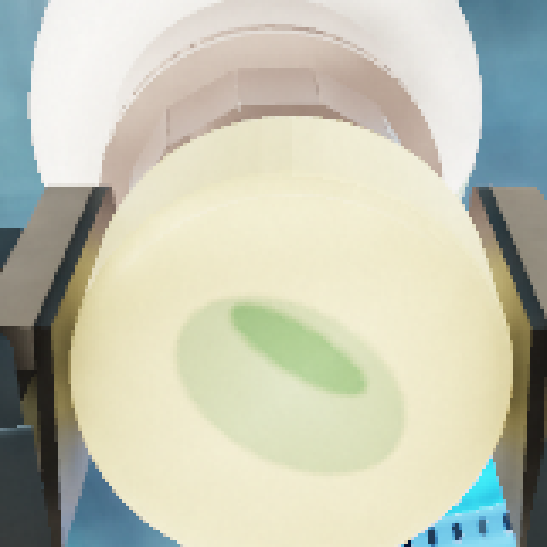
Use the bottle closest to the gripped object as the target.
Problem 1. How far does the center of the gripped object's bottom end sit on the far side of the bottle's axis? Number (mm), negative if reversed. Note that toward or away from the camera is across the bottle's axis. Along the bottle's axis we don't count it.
0

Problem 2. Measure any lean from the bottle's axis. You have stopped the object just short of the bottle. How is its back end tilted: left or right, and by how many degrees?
Left, 4.3°

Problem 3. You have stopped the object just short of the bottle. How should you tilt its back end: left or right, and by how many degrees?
Right, 4.3°

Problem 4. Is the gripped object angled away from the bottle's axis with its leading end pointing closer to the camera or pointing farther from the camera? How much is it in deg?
Closer, 0.1°

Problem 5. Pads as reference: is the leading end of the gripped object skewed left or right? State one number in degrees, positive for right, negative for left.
-0.1

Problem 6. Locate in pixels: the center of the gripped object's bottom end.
(291, 298)

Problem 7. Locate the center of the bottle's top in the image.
(281, 249)

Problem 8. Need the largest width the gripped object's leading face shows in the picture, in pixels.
394 px

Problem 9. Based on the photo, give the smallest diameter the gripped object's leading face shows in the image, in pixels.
357 px

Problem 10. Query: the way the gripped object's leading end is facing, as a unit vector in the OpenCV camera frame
[0.00, -0.29, 0.96]

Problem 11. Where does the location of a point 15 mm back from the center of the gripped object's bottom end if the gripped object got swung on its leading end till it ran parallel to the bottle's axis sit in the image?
(303, 368)

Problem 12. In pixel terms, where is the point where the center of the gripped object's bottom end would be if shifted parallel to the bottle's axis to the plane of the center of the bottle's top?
(283, 248)

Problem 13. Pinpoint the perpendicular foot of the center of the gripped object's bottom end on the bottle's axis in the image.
(289, 298)
